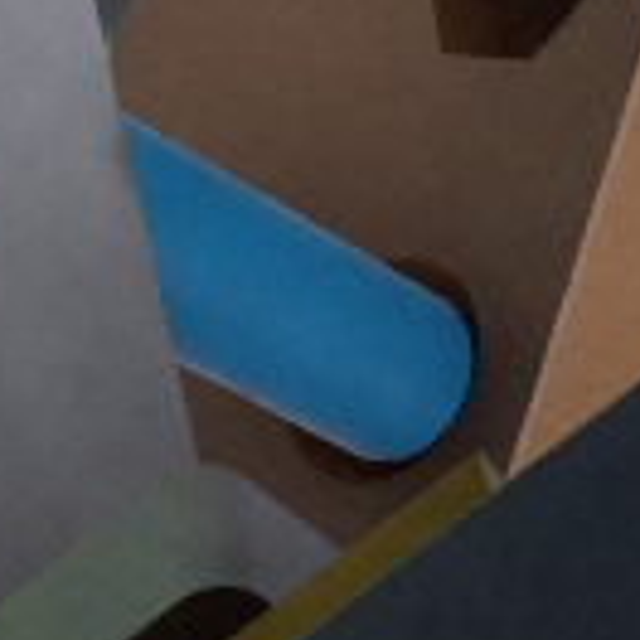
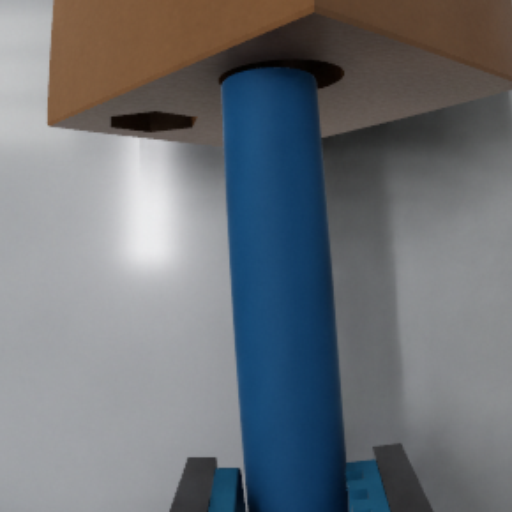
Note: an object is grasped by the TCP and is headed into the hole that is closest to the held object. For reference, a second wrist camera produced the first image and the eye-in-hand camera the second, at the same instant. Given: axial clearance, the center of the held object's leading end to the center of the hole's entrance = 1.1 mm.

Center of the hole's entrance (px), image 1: [380, 369]
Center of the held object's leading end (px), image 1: [401, 377]
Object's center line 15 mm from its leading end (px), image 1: [269, 305]
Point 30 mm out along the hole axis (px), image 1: [102, 205]
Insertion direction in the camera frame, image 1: [0.65, 0.42, 0.63]
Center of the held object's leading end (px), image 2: [268, 82]
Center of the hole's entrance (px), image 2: [281, 78]
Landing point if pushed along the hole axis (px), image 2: [268, 74]
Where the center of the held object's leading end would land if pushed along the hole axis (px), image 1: [410, 383]

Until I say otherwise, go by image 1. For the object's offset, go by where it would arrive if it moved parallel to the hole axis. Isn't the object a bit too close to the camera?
Yes

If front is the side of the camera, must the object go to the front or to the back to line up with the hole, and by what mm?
To the back, 3.1 mm.

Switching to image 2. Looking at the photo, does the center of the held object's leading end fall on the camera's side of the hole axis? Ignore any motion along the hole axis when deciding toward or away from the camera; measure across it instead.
Yes

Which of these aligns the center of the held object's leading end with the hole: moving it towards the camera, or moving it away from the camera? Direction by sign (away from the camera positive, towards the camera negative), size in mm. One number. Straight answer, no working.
+2.6

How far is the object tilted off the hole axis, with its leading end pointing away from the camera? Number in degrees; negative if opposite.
+2

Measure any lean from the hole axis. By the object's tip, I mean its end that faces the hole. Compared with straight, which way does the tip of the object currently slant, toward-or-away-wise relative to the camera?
Away from the camera
